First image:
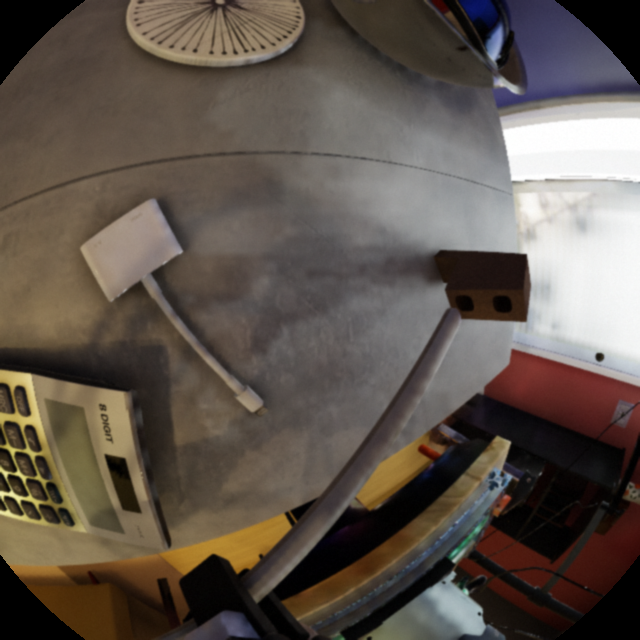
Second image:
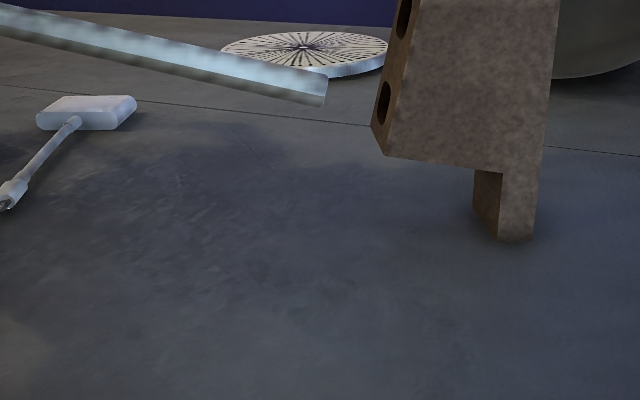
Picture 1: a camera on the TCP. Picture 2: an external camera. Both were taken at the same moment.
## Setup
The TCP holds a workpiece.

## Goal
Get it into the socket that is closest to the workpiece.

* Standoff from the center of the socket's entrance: 15.6 mm
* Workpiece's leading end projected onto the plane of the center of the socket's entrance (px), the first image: (461, 296)
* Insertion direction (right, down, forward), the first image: [0.57, -0.70, 0.43]
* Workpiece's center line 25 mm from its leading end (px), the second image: (238, 75)
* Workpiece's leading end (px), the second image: (326, 92)
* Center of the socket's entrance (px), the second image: (383, 103)

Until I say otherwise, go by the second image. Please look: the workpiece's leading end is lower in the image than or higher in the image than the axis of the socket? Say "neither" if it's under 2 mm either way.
neither
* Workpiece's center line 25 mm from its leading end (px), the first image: (437, 344)
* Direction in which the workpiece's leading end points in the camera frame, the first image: [0.64, -0.60, 0.49]

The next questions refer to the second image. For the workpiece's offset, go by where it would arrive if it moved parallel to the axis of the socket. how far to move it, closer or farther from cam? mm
closer, 5.4 mm

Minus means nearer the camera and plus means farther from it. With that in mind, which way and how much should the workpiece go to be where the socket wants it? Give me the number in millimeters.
-5.4 mm
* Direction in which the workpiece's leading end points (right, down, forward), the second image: [0.98, 0.19, 0.03]
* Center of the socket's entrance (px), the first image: (464, 303)

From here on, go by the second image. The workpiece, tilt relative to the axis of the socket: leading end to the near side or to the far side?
Near side

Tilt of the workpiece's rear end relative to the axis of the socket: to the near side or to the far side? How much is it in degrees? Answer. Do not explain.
8 deg to the far side
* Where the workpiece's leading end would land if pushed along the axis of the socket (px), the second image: (379, 100)
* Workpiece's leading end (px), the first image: (454, 315)
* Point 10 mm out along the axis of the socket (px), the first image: (460, 315)

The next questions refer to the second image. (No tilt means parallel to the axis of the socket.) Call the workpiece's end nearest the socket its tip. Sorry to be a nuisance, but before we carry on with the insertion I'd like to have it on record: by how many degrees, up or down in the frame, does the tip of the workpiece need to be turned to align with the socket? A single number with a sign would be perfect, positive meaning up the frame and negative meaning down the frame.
+2°

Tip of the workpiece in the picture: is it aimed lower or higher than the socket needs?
lower

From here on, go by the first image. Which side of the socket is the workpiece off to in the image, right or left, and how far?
Left, 3.4 mm

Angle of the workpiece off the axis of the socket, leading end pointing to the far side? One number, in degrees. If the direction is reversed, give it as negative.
7

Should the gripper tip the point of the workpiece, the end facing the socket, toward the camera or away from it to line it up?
Toward the camera
